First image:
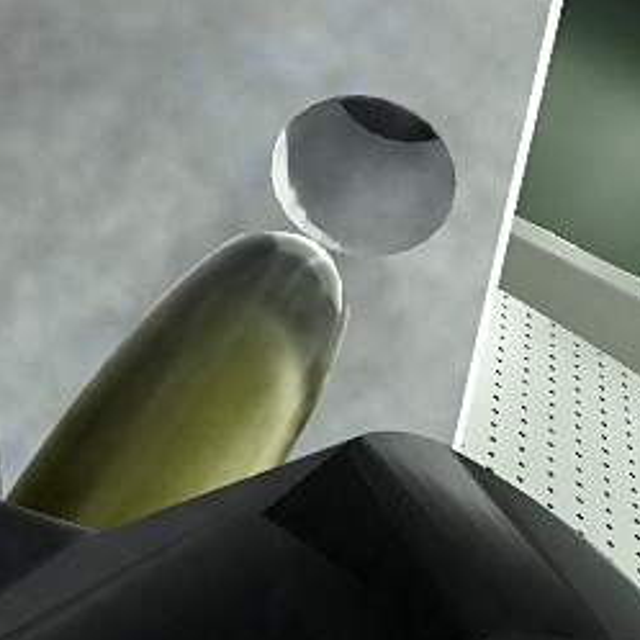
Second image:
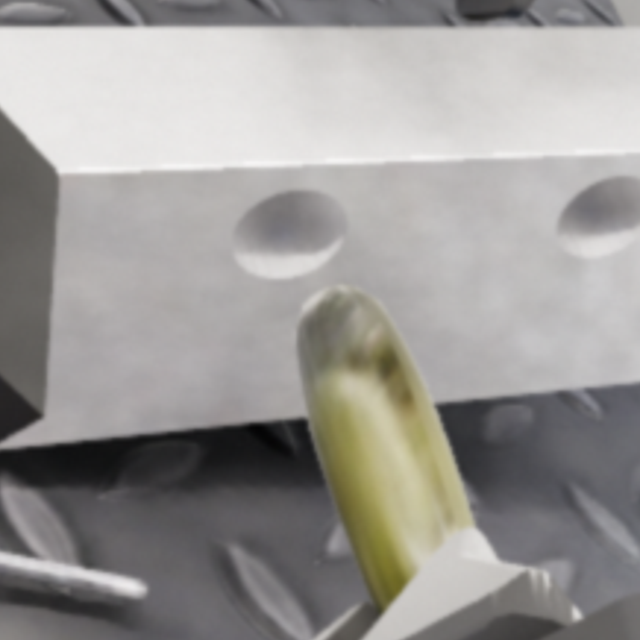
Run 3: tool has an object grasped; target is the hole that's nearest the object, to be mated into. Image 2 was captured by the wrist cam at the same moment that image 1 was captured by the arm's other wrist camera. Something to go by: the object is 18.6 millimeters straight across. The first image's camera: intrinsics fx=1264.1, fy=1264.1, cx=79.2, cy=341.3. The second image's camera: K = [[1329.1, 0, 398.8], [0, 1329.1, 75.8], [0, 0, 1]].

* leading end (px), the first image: (293, 272)
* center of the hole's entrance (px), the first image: (361, 179)
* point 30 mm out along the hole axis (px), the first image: (287, 346)
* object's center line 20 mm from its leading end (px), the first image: (207, 394)
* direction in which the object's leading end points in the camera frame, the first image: [0.50, -0.60, 0.62]
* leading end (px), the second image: (332, 304)
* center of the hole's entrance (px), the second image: (290, 235)
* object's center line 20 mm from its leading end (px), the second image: (370, 411)
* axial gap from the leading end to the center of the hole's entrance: 13 mm
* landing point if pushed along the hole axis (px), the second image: (313, 249)
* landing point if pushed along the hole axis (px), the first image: (323, 209)
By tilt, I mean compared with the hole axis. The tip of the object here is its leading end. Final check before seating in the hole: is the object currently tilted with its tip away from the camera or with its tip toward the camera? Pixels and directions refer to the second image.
It is tilted with its tip 9° toward the camera.
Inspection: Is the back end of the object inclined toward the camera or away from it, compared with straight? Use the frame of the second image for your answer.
The back end is inclined 9° away from the camera.
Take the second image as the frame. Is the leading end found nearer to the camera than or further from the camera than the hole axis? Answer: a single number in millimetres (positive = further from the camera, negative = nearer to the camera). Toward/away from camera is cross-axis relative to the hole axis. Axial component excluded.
5
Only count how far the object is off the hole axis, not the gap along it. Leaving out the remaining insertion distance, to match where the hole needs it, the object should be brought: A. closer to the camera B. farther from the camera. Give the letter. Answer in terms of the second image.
A
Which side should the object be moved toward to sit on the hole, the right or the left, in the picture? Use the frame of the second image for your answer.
left
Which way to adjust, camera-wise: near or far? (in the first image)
Near.
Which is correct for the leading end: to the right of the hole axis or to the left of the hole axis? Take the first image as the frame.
left
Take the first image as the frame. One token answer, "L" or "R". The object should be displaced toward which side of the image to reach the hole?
R
